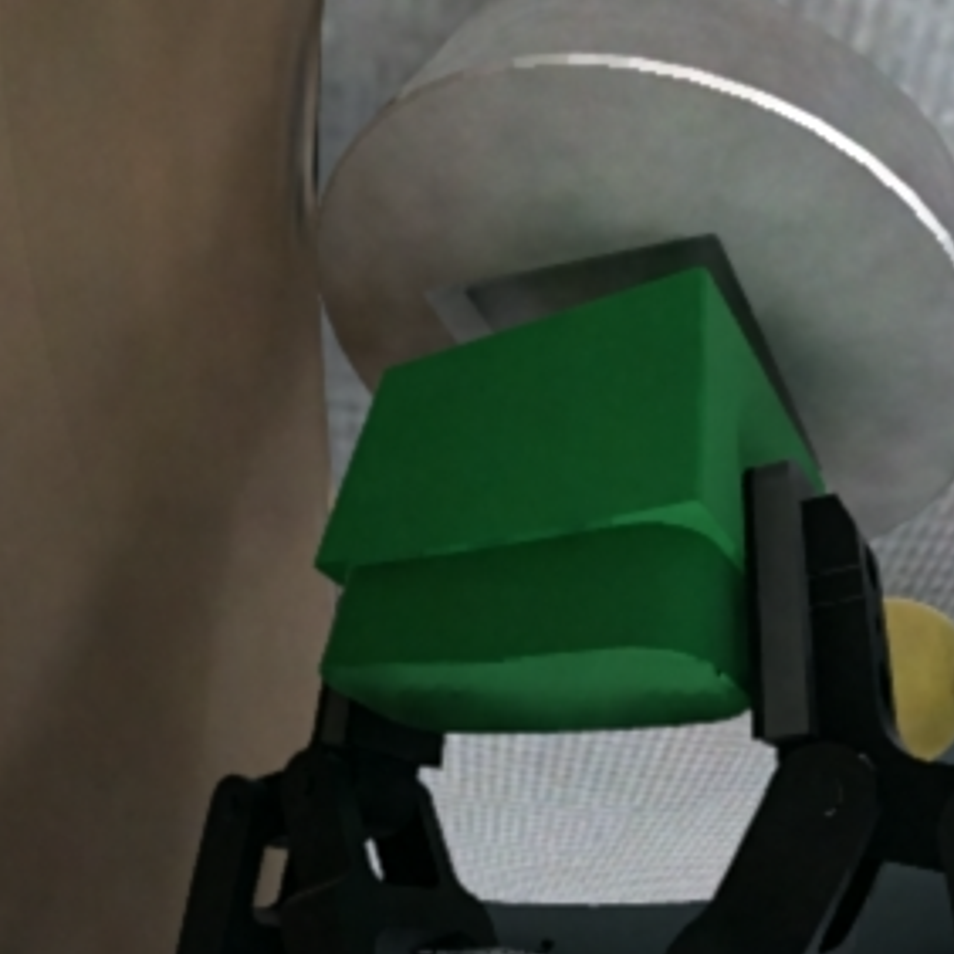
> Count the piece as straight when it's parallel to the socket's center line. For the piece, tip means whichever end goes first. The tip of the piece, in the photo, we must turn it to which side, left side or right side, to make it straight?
right

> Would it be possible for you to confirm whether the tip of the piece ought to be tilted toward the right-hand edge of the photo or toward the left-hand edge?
It ought to be tilted toward the right-hand edge.

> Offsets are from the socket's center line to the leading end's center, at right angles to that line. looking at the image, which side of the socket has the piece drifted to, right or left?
right

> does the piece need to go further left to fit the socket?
yes

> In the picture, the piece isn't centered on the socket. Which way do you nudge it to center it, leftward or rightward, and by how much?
Leftward, 1.2 mm

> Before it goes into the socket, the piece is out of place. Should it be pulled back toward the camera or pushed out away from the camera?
Pushed out

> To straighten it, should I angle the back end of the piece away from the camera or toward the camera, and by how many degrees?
Away from the camera, 4 degrees

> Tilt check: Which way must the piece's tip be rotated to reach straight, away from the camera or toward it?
The tip must be rotated 4° toward the camera.

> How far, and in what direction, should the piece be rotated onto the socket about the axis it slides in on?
2 degrees clockwise
